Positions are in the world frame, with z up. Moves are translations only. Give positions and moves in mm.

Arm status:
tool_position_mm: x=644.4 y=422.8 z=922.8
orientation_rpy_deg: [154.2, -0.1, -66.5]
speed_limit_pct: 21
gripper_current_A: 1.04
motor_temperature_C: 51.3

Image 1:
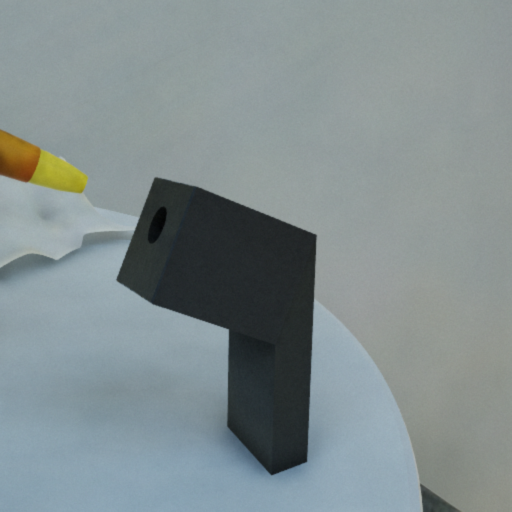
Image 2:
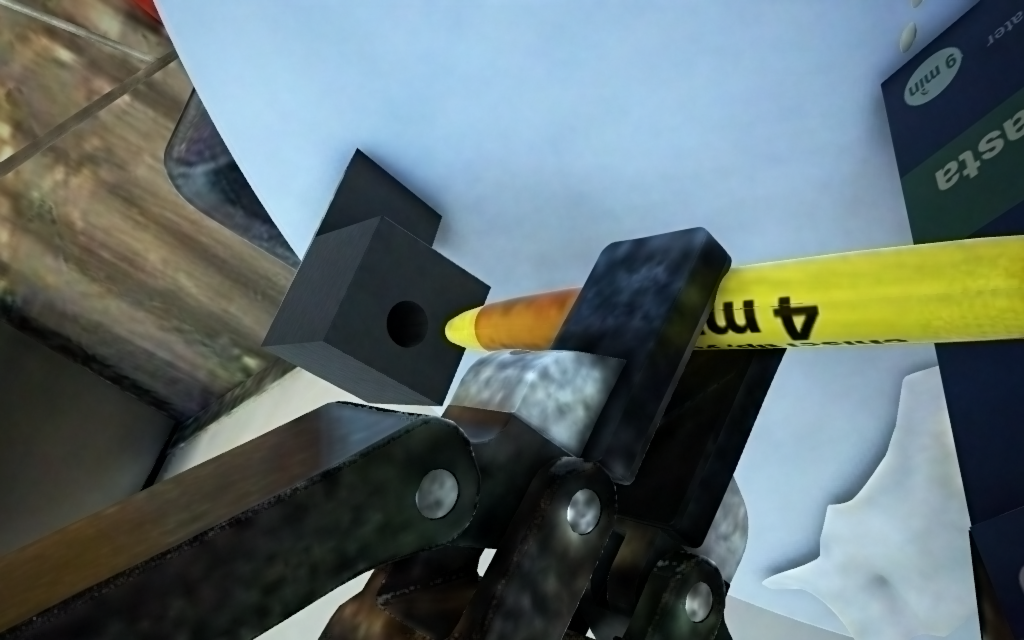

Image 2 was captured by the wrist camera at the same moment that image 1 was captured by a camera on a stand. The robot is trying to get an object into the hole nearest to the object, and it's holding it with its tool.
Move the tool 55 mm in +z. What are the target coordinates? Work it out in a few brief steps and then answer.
Now at x=644.4 y=422.8 z=922.8
Move by x=0.0 y=0.0 z=55.0
x: 644.4 + 0.0 = 644.4
y: 422.8 + 0.0 = 422.8
z: 922.8 + 55.0 = 977.8
So: x=644.4 y=422.8 z=977.8
